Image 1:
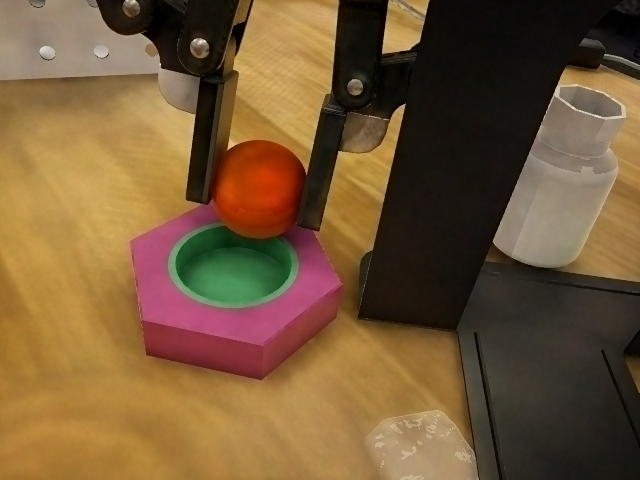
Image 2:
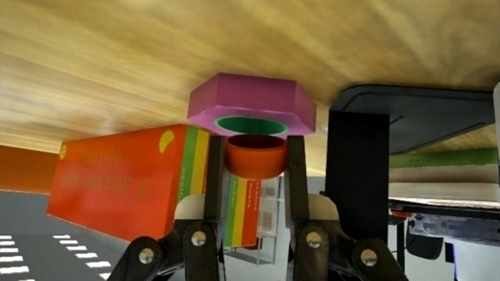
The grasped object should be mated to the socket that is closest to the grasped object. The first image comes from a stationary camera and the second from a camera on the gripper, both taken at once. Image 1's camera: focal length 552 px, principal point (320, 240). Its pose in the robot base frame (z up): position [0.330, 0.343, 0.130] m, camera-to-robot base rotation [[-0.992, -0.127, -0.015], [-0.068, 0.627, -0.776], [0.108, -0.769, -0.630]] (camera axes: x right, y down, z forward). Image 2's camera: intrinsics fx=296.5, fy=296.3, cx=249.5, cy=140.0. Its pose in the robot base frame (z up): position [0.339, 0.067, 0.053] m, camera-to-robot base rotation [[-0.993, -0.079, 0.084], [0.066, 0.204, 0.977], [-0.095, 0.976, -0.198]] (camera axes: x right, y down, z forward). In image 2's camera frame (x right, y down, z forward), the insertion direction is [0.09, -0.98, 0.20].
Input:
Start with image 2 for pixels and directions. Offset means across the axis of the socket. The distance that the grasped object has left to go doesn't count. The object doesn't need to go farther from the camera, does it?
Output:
Yes, it does.
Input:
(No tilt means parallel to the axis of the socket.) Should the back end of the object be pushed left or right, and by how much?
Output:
Left, 3°
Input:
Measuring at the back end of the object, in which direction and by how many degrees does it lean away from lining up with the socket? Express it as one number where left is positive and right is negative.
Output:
-3°
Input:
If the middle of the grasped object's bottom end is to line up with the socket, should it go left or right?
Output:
Left
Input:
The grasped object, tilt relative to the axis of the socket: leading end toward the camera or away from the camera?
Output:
Toward
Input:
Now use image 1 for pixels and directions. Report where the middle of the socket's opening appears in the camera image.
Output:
(234, 260)
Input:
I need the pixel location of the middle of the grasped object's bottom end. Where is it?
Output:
(259, 197)
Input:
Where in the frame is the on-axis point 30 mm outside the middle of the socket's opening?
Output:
(235, 179)
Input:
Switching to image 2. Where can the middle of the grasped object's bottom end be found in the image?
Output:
(256, 140)
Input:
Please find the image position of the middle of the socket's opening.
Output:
(251, 126)
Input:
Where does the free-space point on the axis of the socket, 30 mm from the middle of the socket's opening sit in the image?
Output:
(245, 184)
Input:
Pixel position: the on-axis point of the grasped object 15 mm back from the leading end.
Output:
(254, 172)
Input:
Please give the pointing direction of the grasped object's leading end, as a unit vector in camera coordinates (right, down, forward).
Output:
[0.03, -0.97, -0.25]
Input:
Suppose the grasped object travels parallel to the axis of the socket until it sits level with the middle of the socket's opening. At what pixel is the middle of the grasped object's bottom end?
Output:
(258, 117)
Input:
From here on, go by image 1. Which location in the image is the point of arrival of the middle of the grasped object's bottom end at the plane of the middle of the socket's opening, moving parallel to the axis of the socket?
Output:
(258, 224)
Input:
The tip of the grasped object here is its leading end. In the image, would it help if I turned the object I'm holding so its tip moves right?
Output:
No
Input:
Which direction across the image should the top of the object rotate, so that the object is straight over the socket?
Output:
Right
